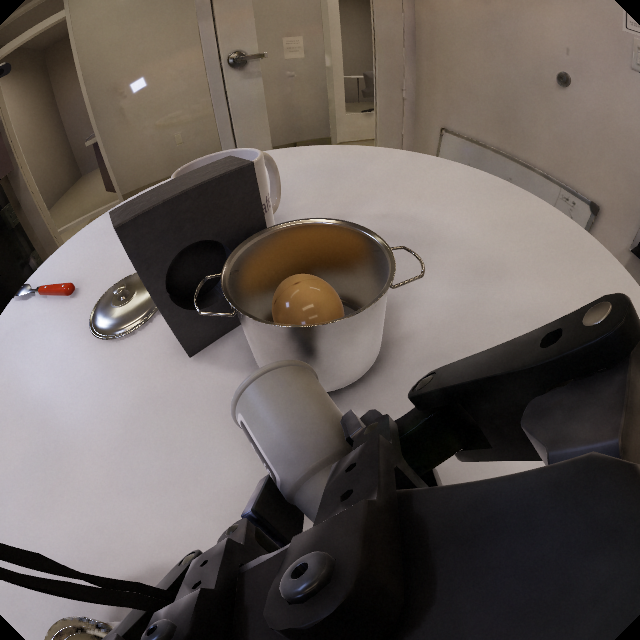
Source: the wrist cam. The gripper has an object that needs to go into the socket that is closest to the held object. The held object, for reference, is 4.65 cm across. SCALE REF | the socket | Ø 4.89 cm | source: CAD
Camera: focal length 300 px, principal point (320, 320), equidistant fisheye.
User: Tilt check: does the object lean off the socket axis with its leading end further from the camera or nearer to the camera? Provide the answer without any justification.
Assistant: further
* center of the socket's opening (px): (202, 276)
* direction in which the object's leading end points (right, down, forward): [-0.52, -0.49, 0.70]
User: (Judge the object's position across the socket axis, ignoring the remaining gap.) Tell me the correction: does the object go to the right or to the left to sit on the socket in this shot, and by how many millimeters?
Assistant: To the right, 12 millimeters
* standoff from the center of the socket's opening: 87 mm
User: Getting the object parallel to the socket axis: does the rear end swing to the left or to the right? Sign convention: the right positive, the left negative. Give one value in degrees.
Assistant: +6.1
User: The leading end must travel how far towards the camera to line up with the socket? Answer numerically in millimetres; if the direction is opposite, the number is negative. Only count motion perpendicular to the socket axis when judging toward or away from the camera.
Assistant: +18
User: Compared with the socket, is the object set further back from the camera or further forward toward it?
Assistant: Further back
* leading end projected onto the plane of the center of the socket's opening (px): (201, 306)
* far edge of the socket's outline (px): (219, 299)
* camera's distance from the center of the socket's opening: 19.4 cm
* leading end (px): (274, 395)
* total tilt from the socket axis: 11.9°
